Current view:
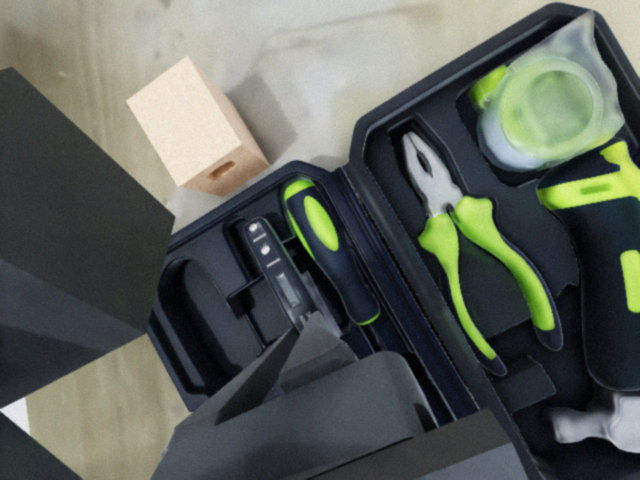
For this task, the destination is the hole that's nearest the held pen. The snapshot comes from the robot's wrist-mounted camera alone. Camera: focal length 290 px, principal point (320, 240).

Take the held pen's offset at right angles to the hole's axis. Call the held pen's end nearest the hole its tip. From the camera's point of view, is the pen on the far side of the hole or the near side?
The far side
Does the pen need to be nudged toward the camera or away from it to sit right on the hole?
Toward it
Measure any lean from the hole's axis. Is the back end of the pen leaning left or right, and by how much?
Left, 2°
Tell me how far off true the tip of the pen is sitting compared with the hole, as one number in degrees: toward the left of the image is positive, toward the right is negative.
-2°
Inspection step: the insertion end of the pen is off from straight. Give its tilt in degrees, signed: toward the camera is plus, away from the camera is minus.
-8°
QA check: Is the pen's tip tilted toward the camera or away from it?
The tip is tilted 8° away from the camera.
